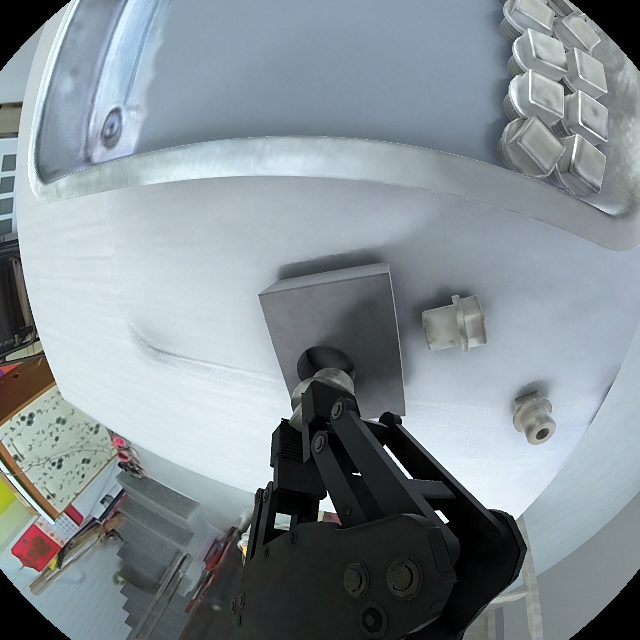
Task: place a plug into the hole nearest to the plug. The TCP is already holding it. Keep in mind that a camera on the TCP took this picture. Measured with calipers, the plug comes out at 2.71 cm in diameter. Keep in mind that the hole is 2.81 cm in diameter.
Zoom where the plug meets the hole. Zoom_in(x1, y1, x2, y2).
zoom_in(270, 310, 400, 440)
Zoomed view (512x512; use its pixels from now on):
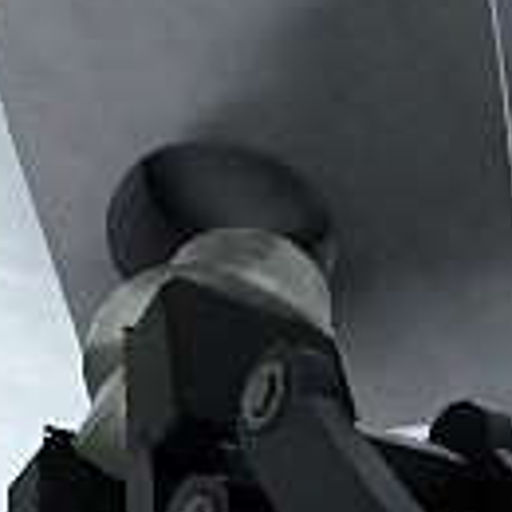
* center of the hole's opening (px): (217, 243)
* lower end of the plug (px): (247, 298)

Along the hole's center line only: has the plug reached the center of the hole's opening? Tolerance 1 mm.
no
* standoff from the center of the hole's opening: 7.5 mm
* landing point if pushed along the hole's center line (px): (259, 263)

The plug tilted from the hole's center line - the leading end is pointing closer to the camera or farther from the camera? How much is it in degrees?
farther, 3.9°

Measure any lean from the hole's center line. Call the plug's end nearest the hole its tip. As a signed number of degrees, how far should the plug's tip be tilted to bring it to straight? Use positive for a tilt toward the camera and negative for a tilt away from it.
+3.9°
